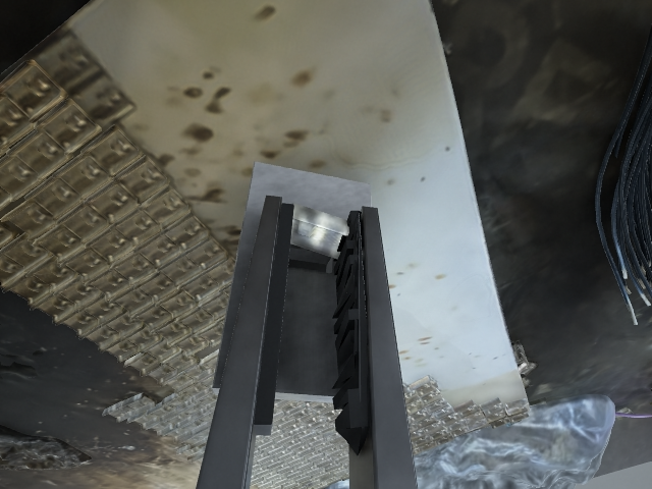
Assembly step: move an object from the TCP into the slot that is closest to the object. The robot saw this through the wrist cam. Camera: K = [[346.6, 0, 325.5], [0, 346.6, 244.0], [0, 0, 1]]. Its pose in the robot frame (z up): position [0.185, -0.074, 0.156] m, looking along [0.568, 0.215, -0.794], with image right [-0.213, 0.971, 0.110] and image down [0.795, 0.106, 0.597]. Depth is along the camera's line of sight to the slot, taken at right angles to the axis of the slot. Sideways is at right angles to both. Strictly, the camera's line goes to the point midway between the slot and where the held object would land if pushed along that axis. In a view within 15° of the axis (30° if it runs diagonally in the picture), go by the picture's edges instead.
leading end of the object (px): (314, 245)
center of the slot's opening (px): (303, 259)
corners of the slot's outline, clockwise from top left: (274, 245), (332, 254), (332, 273), (271, 265)
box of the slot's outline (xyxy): [271, 245, 332, 273]
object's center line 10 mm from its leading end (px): (318, 224)
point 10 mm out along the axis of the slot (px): (310, 243)
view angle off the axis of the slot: 27°

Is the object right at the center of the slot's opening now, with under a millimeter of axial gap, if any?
no
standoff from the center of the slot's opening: 6 mm
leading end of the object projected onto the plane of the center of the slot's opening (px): (309, 255)
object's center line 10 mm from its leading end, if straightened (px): (322, 228)

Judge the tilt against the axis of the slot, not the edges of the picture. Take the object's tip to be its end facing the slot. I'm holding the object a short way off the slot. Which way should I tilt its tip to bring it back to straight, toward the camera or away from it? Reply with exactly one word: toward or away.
away

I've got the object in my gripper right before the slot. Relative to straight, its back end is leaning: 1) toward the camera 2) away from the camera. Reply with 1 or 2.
2

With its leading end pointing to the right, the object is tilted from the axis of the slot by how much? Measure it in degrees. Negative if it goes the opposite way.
7

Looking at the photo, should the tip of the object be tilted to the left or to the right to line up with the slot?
To the left.

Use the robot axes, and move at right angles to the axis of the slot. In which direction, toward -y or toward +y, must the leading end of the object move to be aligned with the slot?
-y

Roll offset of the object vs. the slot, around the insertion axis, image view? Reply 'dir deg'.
cw 15

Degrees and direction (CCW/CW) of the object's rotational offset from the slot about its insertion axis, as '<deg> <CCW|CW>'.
15 CW

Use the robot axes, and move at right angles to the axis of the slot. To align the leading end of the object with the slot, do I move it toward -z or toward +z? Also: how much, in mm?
+z, 1 mm

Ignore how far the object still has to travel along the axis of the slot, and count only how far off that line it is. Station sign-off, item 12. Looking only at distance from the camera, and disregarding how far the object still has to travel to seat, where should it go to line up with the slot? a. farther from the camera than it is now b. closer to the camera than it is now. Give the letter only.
b

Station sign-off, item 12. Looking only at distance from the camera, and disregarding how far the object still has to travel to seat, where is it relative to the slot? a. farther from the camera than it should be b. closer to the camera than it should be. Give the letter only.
a

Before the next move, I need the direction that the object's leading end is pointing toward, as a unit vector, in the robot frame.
[0.93, 0.10, -0.35]

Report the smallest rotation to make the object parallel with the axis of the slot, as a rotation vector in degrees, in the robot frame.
[-2, 6, -5]

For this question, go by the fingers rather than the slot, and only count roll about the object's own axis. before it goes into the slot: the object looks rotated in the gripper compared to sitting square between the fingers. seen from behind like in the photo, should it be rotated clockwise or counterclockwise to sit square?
counterclockwise
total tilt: 8°
